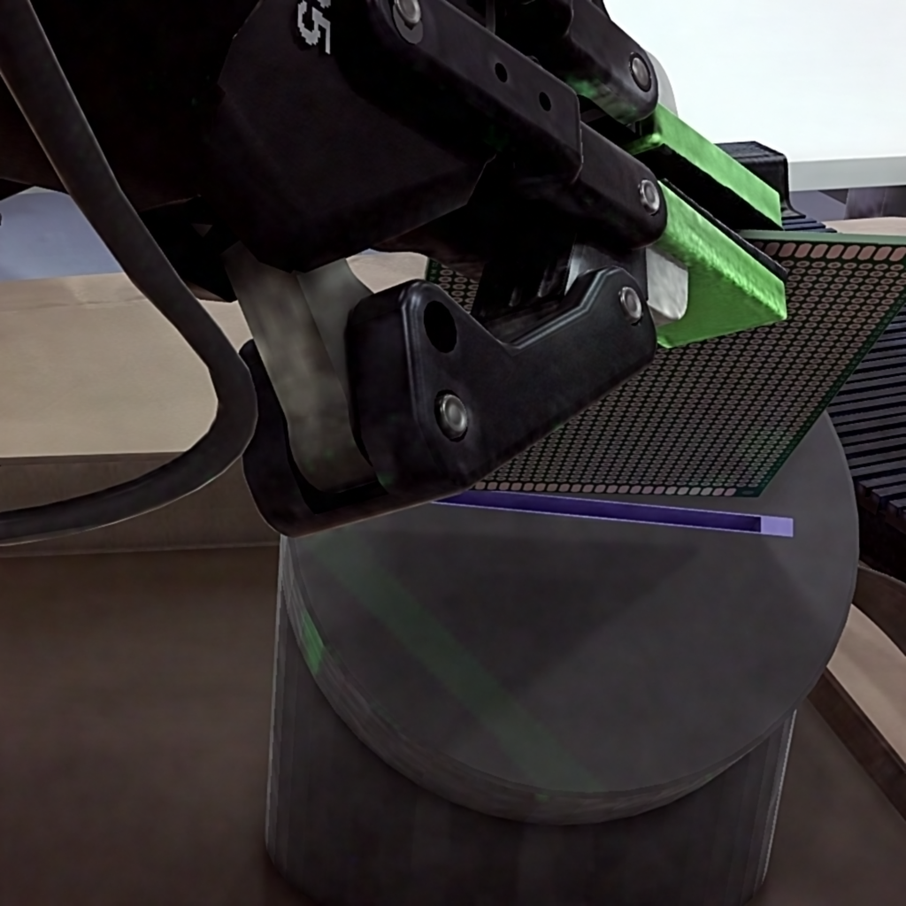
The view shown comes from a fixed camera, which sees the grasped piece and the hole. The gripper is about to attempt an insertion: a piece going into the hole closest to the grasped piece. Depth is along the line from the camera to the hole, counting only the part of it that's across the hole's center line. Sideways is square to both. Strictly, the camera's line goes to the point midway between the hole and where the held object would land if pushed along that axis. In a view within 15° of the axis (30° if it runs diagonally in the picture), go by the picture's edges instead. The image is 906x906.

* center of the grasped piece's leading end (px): (573, 489)
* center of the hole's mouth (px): (577, 507)
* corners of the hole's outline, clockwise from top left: (391, 482), (761, 516), (761, 532), (390, 497)
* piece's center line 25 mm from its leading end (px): (593, 448)
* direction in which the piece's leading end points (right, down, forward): [-0.10, 0.35, 0.93]
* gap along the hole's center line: 12 mm
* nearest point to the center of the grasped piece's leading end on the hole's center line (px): (587, 489)
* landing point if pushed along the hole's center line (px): (563, 507)
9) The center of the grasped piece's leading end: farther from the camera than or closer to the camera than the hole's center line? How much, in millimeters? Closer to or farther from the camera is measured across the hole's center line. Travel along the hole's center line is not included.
2 mm closer
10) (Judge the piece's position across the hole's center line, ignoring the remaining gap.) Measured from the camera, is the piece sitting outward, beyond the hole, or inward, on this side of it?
Inward
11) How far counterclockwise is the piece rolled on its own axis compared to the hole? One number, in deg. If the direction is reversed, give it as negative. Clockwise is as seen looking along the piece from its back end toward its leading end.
4
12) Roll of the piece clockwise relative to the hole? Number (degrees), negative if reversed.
-4
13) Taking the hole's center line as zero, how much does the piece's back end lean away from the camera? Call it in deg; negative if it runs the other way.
-1
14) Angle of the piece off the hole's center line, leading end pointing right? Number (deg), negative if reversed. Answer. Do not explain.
1
